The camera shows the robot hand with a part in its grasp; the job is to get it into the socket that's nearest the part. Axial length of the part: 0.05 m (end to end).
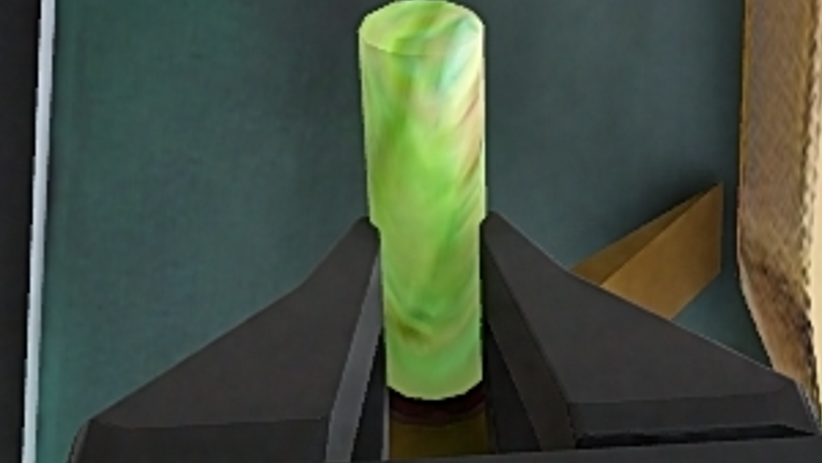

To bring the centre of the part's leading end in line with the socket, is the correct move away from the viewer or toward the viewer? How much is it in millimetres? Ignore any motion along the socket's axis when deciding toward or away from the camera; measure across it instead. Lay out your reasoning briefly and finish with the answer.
Leading end at [433, 370], socket at [435, 383]
Gap along the axis ≈ 1.9 mm
Pushed straight in, it lands at [434, 382]
Its miss has a component of 0.3 px away from the viewer
Scale that way ≈ 4.57 px/mm
Offset = 0.3 / 4.57 = 0.1 mm
So: toward, 0.1 mm
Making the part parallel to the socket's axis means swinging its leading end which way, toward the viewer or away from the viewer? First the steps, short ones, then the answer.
Leading end at [433, 370]
50 mm back along its center line: [420, 18]
If it were straight, that would be at [408, 6]
The difference has a component of 11.7 px toward the viewer
At about 3.24 px/mm, that's 11.7 / 3.24 = 3.6 mm
Its rear end leans asin(3.6 / 50) = 4° that way, so its leading end points away from the viewer
So: toward
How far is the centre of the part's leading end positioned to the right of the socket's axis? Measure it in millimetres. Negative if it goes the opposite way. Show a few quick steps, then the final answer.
Leading end at [433, 370], socket at [435, 383]
Gap along the axis ≈ 1.9 mm
Pushed straight in, it lands at [434, 382]
Its miss has a component of 0.4 px to the left
Scale that way ≈ 7.79 px/mm
Offset = 0.4 / 7.79 = 0.1 mm
So: -0.1
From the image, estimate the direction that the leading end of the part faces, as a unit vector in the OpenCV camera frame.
[0.01, 0.88, 0.48]
